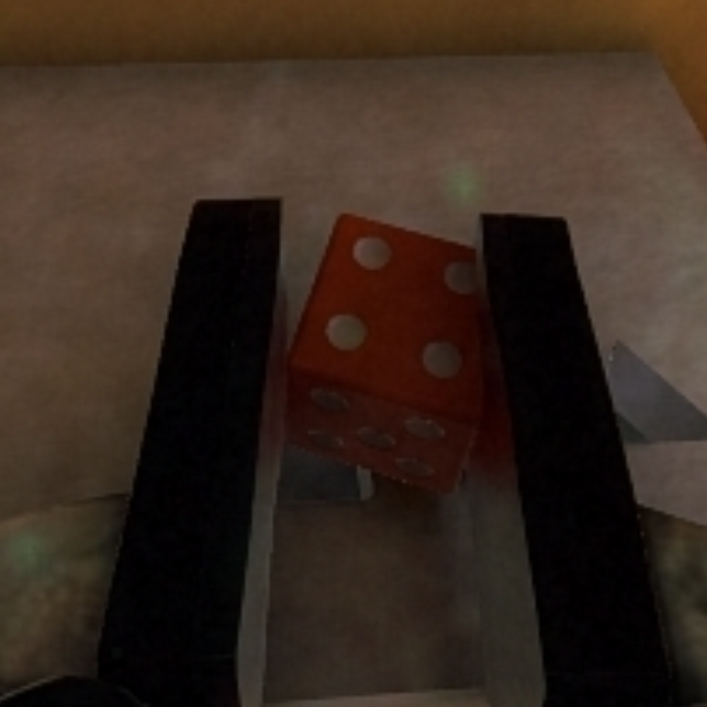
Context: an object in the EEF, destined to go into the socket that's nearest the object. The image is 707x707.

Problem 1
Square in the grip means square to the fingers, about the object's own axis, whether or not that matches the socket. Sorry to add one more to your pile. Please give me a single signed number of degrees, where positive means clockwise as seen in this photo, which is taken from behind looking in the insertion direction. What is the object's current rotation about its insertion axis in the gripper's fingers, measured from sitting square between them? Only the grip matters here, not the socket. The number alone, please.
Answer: 15

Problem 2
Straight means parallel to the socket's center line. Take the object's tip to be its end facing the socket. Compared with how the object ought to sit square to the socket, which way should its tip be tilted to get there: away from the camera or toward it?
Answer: Toward it

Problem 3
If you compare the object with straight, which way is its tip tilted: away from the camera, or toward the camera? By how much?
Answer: Away from the camera, 13 degrees

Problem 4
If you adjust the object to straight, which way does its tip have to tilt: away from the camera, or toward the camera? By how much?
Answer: Toward the camera, 13 degrees

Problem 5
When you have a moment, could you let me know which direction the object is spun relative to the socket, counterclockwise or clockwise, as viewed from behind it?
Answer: Clockwise

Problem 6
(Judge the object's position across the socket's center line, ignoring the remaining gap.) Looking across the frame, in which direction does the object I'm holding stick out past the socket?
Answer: To the right.

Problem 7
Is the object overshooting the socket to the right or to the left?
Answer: right

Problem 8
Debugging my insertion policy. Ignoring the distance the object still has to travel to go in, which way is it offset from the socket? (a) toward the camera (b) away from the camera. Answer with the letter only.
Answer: a

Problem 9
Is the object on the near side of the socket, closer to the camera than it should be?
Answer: Yes
